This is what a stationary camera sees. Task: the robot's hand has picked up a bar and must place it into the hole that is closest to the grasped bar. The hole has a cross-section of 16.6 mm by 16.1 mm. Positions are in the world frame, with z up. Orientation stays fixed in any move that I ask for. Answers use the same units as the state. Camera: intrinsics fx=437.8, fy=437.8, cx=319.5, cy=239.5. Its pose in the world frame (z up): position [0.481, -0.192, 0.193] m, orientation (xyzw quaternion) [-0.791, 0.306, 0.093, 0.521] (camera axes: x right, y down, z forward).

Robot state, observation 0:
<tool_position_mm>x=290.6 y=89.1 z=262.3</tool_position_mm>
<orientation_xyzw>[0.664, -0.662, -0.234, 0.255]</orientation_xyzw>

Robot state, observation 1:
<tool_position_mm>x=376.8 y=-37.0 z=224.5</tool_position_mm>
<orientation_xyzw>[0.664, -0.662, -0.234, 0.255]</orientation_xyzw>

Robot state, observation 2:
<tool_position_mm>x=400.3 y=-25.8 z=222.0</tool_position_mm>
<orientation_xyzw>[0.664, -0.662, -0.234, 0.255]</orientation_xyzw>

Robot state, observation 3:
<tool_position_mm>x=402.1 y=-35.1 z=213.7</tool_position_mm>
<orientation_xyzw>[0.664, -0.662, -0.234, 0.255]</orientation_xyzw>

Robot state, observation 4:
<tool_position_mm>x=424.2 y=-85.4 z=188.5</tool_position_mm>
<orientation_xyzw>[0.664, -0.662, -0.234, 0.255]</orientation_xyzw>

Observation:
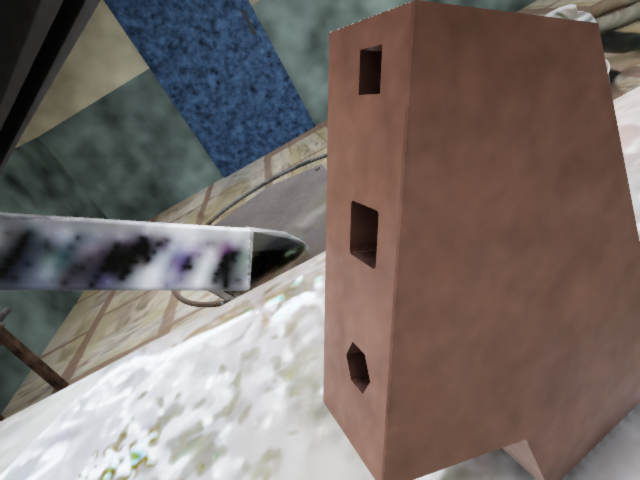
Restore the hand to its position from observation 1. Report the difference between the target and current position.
x=-47.4 y=48.4 z=36.0
